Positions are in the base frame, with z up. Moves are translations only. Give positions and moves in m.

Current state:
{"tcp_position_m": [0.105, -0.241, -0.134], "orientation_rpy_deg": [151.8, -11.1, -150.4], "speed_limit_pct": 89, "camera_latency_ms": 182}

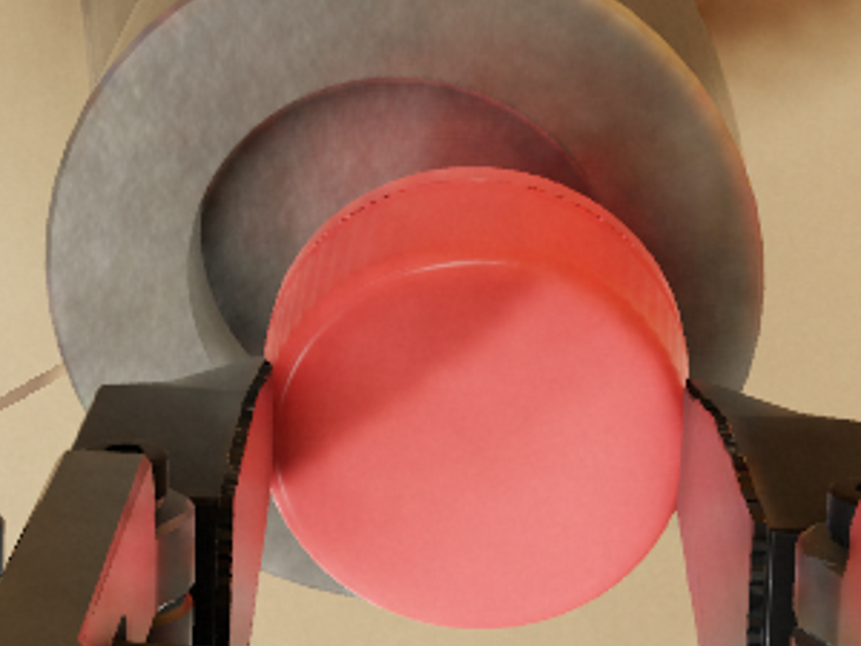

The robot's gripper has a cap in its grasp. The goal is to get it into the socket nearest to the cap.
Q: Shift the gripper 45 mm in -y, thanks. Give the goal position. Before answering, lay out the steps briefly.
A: Now at [0.105, -0.241, -0.134]
Move by [0.000, -0.045, 0.000]
x: 0.105 + 0.000 = 0.105
y: -0.241 - 0.045 = -0.286
z: -0.134 + 0.000 = -0.134
Answer: [0.105, -0.286, -0.134]
